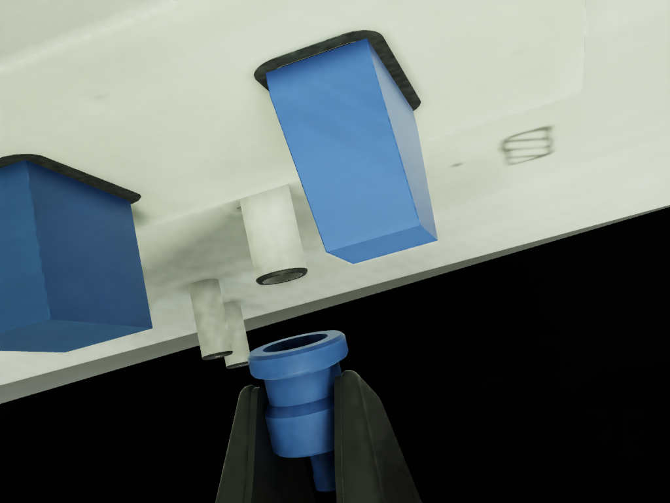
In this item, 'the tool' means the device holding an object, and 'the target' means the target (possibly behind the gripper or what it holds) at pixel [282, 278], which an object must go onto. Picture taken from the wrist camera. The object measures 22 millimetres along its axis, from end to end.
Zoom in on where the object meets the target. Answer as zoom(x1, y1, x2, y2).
zoom(100, 153, 450, 503)
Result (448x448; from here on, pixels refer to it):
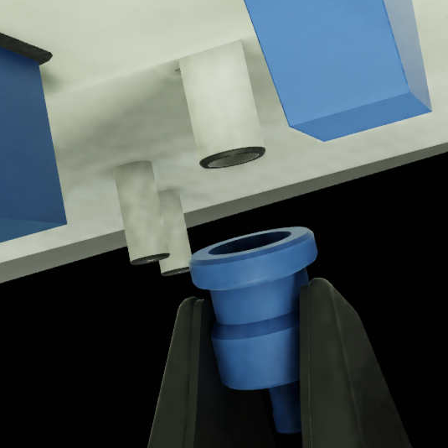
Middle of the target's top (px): (233, 160)
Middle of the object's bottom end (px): (249, 242)
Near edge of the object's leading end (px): (252, 253)
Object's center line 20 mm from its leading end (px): (288, 411)

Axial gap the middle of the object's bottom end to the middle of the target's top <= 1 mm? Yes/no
No
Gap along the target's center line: 11 mm
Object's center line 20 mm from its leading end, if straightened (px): (287, 420)
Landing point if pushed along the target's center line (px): (229, 147)

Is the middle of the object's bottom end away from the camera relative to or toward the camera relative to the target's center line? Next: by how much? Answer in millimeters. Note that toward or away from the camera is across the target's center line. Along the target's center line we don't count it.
Toward, 9 mm

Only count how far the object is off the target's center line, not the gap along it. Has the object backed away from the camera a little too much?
No

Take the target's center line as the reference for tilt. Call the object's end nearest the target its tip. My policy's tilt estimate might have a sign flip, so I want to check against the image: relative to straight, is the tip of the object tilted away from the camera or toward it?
The tip is tilted toward the camera.

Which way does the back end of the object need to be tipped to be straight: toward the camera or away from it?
The back end needs to be tipped toward the camera.
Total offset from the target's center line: 9 mm
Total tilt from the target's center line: 15 deg
